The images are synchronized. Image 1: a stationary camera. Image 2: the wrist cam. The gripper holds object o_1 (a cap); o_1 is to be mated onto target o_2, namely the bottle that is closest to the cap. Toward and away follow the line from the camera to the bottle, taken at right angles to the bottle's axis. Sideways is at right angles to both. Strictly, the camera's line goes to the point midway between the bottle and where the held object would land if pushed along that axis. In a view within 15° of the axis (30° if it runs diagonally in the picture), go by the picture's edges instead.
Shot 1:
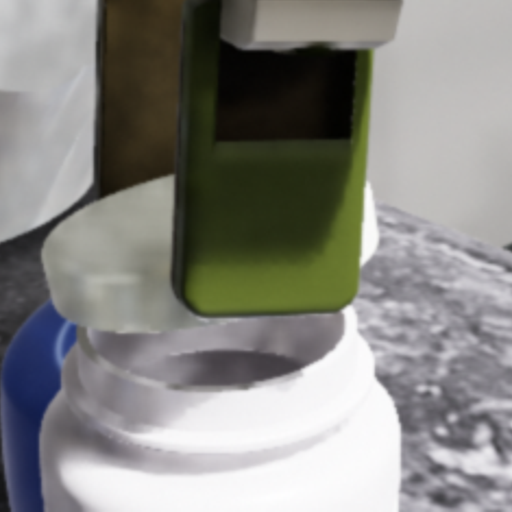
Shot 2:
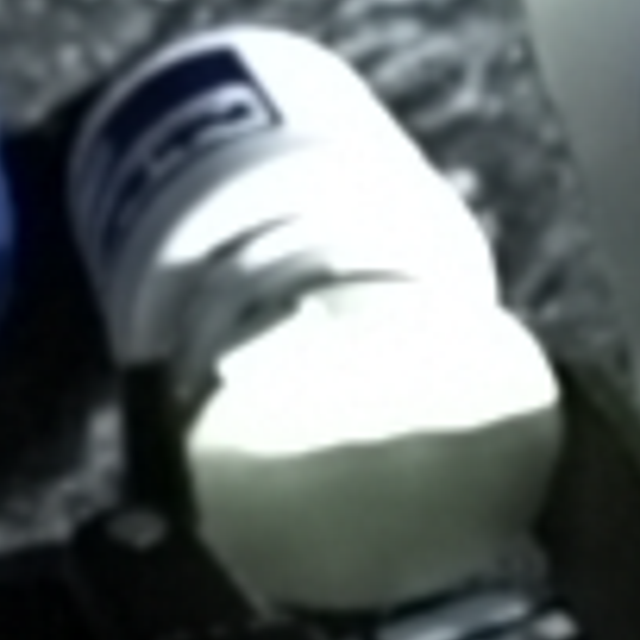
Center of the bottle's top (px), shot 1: (216, 322)
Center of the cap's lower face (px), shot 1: (215, 266)
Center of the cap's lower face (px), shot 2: (363, 433)
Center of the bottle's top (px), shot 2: (347, 397)
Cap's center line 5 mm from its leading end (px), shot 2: (369, 463)
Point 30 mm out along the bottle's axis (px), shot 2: (432, 554)
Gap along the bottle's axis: 7.9 mm
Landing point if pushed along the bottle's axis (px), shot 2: (343, 396)
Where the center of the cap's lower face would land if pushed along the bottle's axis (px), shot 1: (217, 320)

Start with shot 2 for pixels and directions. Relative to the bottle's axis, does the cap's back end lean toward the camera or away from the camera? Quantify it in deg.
Away, 3 degrees

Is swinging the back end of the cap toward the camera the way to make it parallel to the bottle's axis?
Yes

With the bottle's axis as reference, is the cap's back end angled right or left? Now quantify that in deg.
Left, 11 degrees

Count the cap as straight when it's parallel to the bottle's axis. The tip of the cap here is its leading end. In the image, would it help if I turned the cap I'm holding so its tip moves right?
No

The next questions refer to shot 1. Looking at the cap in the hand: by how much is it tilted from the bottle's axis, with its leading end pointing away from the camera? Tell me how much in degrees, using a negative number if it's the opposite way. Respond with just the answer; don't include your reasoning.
-6

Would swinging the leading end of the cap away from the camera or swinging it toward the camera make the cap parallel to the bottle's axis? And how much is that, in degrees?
Away, 6 degrees
